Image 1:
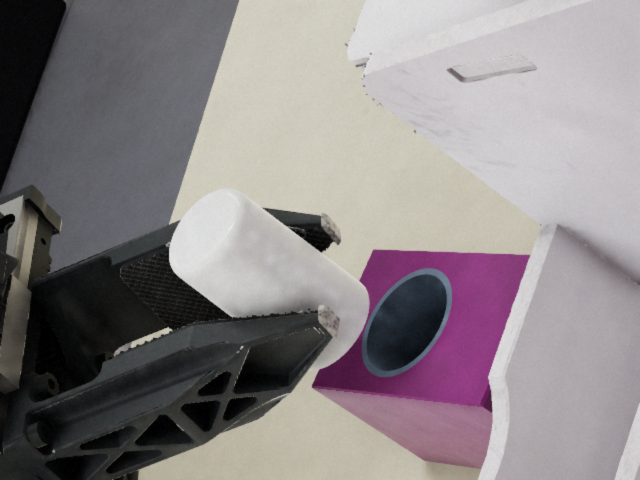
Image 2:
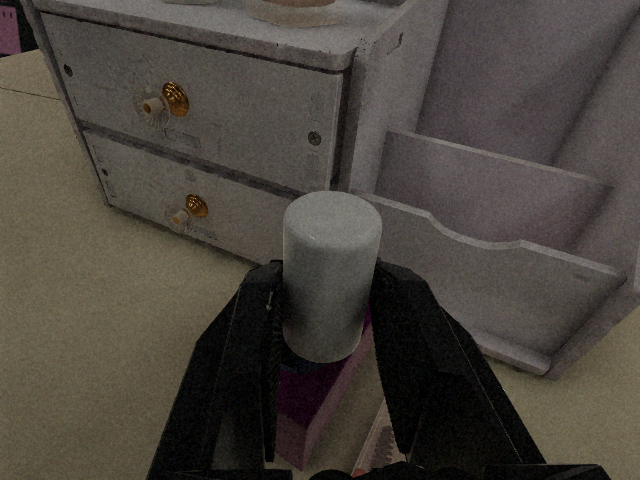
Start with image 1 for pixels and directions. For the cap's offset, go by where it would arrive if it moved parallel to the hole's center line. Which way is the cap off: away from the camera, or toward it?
away

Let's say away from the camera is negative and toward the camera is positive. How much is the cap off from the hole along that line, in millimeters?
-0.7 mm

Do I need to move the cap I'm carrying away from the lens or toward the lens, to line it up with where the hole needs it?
I need to move it toward the lens.

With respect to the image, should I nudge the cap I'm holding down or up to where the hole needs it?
up

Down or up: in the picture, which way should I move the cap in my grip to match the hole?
up

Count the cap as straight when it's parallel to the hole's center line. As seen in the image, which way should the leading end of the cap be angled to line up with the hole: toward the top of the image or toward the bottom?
top

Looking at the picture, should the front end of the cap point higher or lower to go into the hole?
higher

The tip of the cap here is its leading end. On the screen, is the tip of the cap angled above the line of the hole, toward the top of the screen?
No

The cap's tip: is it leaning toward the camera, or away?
away

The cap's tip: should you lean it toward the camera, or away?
toward

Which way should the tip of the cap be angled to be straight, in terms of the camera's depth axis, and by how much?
Toward the camera, 2°
